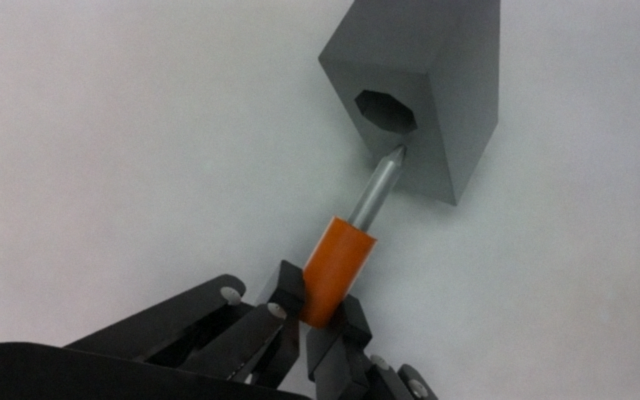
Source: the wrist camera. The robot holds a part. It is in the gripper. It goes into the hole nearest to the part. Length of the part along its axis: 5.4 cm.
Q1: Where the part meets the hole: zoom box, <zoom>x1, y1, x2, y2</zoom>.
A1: <zoom>250, 50, 500, 300</zoom>
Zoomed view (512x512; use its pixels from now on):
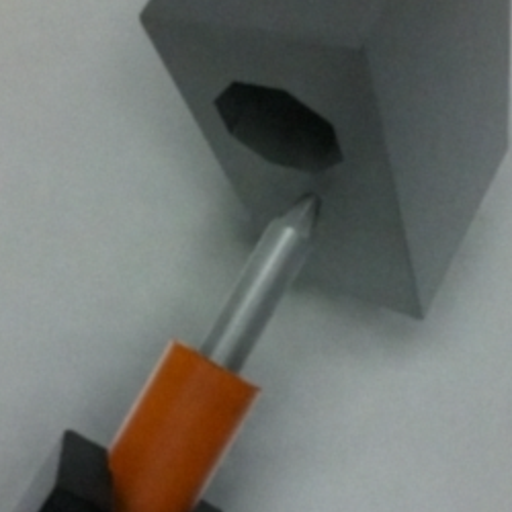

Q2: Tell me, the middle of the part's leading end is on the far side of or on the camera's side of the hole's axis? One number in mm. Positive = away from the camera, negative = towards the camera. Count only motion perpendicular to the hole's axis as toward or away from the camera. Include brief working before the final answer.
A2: Leading end at [314, 194], hole at [277, 130]
Gap along the axis ≈ 0.9 mm
Pushed straight in, it lands at [317, 189]
Its miss has a component of 33.4 px away from the camera
Scale that way ≈ 3.66 px/mm
Offset = 33.4 / 3.66 = 9.1 mm
=> 9.1

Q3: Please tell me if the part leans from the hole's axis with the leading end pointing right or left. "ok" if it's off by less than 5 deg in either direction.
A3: ok

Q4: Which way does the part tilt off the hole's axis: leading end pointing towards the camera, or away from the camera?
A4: towards
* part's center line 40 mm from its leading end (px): [165, 452]
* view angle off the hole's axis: 62 deg
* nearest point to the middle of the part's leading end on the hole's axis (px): [273, 136]
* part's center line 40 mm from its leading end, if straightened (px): [168, 460]
